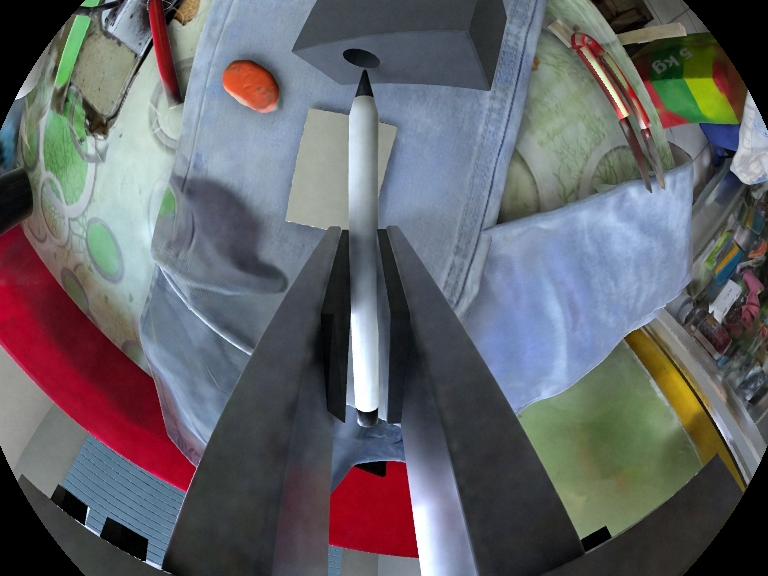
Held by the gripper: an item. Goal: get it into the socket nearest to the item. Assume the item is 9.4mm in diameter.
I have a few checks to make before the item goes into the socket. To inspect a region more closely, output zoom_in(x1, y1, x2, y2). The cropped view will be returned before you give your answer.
zoom_in(300, 20, 440, 160)
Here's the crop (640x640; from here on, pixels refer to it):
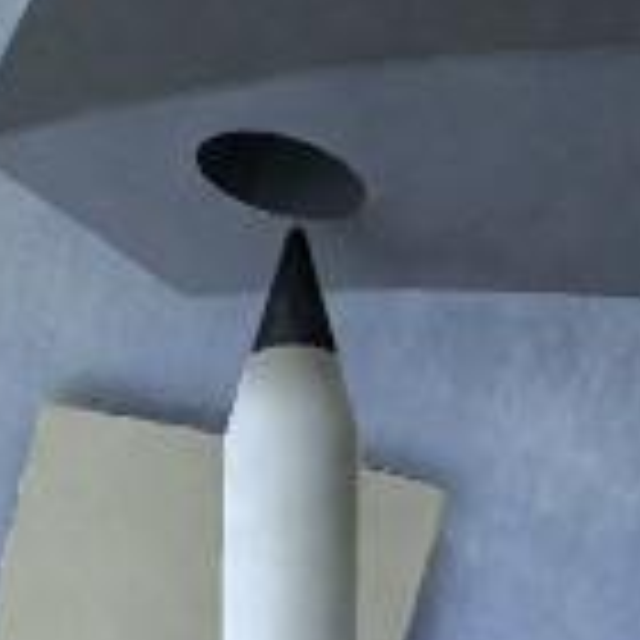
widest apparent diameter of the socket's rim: 175 px
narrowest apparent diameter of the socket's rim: 78 px
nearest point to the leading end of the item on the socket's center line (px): [273, 194]
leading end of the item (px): [297, 223]
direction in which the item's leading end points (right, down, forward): [0.00, -0.96, -0.28]
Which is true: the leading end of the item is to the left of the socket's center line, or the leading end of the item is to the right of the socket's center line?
right
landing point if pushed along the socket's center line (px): [303, 206]
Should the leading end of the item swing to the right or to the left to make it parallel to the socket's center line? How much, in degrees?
right, 16 deg
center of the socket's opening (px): [280, 177]
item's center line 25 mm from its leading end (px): [292, 526]
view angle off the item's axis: 62 deg
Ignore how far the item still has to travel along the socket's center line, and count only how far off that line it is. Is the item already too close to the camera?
No
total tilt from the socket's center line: 16 deg
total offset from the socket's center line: 4.3 mm
